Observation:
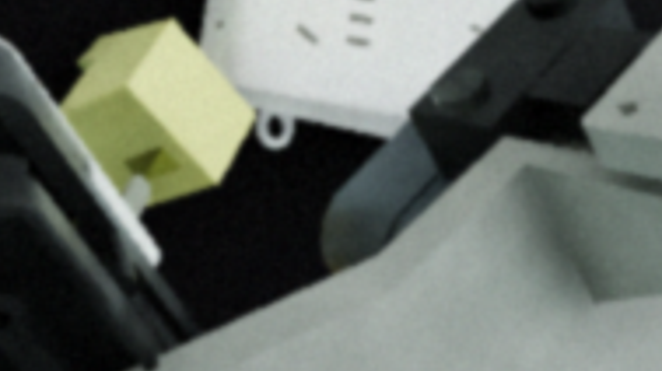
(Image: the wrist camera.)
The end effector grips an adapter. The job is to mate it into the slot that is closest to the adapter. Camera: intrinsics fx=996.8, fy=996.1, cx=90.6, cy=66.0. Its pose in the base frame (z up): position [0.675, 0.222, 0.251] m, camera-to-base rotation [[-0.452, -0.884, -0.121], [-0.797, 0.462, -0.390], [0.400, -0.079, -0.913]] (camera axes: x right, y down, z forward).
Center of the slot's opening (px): (151, 164)
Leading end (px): (122, 184)
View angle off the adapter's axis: 52°
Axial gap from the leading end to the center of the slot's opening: 9 mm
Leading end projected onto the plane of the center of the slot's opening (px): (139, 157)
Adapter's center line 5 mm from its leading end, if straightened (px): (112, 200)
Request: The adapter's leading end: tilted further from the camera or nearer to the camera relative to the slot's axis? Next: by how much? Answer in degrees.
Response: Further, 4°
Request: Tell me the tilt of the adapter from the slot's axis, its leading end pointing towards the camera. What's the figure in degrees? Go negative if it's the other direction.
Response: -4
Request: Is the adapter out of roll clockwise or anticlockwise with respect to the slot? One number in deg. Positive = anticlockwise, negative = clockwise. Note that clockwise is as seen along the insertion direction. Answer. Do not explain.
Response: -12
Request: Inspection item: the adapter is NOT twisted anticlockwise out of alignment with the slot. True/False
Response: True
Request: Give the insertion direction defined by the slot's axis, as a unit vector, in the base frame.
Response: [0.27, -0.90, -0.33]
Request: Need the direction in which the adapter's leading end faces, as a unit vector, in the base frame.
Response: [0.27, -0.87, -0.40]
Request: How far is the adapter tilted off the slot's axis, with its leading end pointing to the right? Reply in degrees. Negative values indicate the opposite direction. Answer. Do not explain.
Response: -2
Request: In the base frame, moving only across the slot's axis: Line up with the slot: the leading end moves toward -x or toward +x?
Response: -x
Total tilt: 4°
